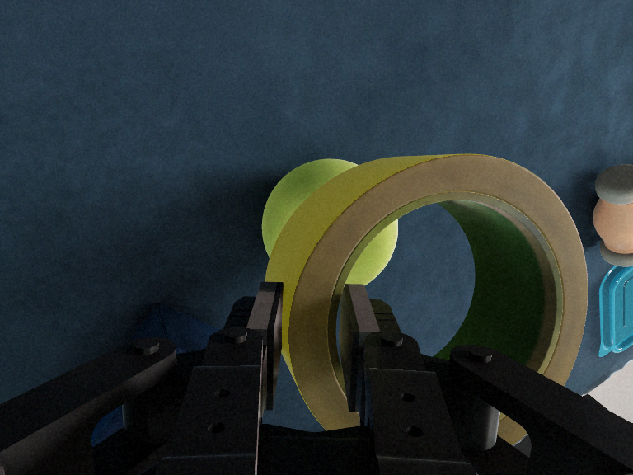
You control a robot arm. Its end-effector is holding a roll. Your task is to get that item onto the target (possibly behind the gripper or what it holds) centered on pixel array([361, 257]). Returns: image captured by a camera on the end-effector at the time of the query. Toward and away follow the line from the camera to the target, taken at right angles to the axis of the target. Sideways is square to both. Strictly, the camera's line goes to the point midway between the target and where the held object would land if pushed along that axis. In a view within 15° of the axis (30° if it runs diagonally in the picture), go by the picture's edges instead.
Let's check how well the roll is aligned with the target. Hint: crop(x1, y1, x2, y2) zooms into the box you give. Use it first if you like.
crop(240, 105, 610, 475)
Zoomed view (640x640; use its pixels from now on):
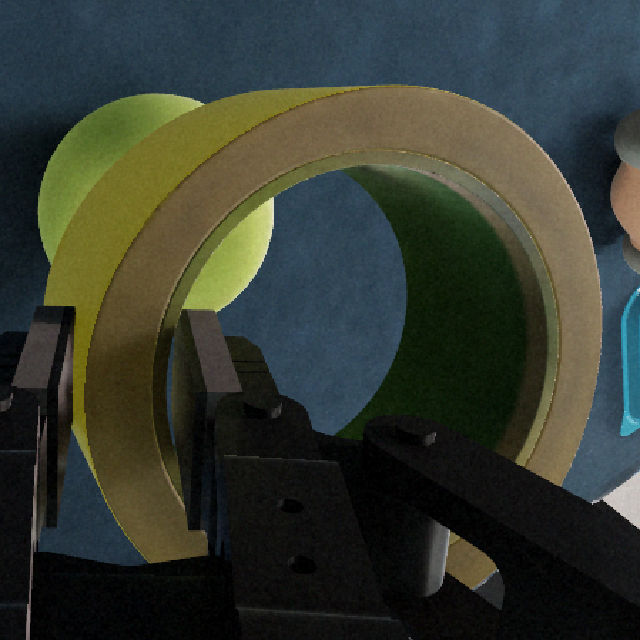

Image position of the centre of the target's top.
(210, 264)

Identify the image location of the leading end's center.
(263, 309)

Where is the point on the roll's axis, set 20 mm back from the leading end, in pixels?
(299, 330)

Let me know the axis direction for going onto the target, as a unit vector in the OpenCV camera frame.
[-0.40, -0.43, 0.81]

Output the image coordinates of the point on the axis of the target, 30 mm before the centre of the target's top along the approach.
(274, 327)

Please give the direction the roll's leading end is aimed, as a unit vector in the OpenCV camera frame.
[-0.24, -0.14, 0.96]

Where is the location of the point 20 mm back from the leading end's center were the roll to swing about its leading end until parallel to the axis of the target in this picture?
(311, 355)

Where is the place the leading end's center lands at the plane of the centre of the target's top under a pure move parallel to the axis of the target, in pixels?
(226, 274)

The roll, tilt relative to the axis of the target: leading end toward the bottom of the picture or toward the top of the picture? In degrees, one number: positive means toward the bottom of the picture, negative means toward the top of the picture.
6

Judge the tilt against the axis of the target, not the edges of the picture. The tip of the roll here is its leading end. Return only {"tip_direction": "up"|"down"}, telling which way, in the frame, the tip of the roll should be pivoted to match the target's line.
{"tip_direction": "up"}

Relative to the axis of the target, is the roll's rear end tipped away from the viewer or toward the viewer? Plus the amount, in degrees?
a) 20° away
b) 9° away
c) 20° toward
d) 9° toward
c

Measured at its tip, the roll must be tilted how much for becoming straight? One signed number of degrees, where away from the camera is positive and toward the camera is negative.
-20°

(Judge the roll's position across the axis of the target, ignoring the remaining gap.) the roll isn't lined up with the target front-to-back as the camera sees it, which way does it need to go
forward, toward the camera

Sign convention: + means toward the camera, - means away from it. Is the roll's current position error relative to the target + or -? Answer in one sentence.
The error is -.
